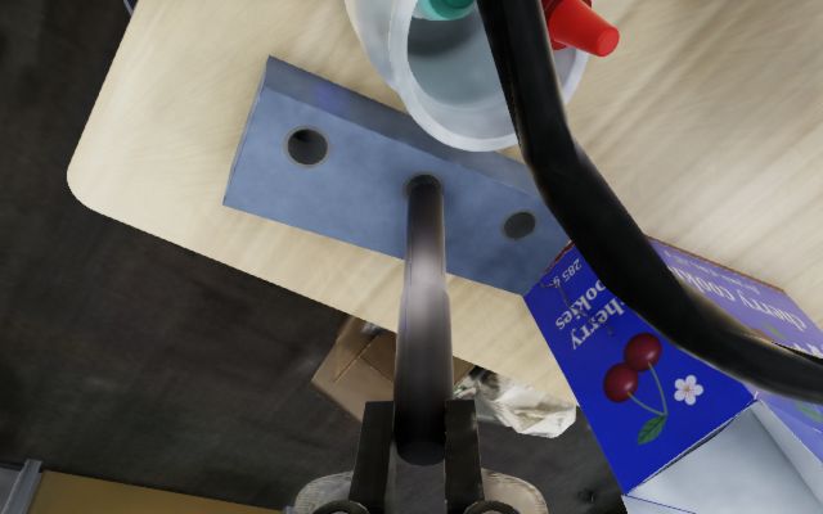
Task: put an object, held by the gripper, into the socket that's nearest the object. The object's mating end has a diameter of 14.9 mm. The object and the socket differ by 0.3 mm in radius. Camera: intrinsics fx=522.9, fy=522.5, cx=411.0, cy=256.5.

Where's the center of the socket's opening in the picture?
(423,190)
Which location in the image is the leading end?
(425,197)
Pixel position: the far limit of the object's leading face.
(429,211)
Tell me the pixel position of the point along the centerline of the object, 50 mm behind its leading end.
(424,273)
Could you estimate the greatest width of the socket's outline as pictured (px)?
36 px
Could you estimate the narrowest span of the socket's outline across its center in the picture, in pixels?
30 px
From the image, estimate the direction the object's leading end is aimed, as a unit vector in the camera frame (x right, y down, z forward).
[0.02, -0.63, 0.78]
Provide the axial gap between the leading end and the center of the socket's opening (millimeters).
5.5 mm
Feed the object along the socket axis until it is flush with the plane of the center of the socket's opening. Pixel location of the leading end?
(423,190)
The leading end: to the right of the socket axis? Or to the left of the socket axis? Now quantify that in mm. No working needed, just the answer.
Left, 0.1 mm
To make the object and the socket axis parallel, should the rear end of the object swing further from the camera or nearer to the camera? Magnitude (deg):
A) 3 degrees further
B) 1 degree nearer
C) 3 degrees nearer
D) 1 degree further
A
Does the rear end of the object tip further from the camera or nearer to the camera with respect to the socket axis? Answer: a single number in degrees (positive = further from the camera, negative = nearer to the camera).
-3
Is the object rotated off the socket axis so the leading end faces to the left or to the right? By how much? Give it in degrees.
Right, 9 degrees
